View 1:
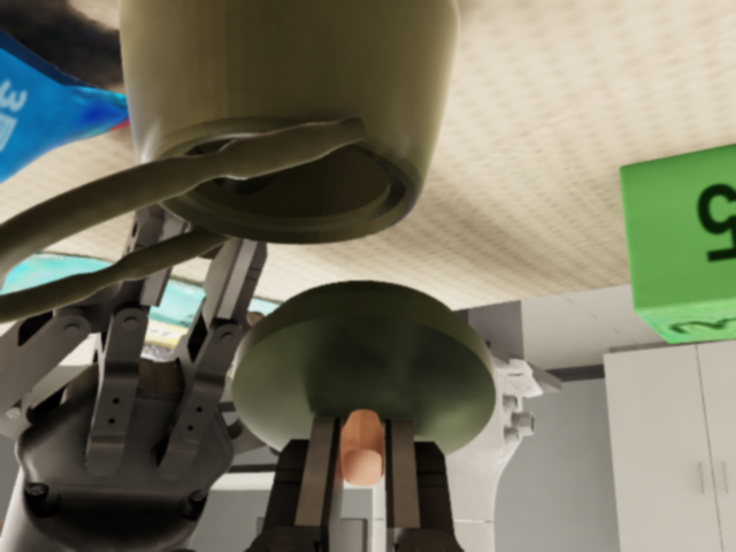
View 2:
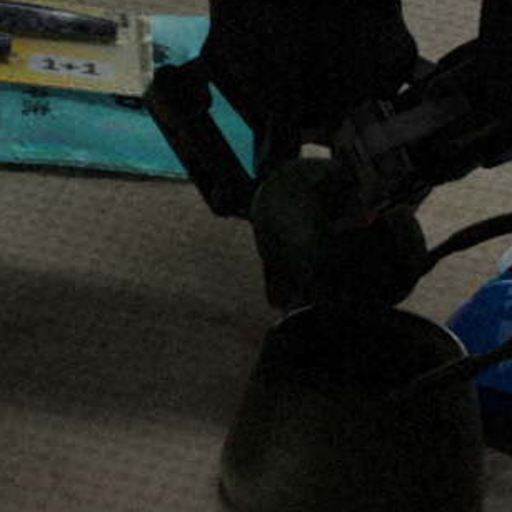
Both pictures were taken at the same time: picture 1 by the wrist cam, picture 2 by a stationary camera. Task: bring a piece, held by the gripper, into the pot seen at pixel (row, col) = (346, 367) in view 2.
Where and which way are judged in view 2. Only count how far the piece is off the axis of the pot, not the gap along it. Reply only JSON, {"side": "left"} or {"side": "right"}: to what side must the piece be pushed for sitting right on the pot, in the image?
{"side": "right"}
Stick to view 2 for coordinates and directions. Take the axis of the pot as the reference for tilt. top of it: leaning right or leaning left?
right
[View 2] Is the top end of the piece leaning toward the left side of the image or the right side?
Right side
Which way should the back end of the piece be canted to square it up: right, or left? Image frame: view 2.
It should be canted left.
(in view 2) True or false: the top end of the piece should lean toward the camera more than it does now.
False
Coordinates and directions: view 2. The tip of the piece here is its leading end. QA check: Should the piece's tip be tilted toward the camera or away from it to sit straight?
The tip should be tilted 18° toward the camera.
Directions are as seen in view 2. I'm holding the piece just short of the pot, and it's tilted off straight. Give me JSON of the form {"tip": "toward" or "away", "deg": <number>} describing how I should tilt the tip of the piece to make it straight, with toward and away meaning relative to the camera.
{"tip": "toward", "deg": 18}
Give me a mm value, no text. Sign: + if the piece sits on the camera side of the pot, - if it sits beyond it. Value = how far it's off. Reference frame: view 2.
14.7
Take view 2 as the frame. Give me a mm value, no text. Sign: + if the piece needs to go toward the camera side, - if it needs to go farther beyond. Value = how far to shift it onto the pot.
-14.7
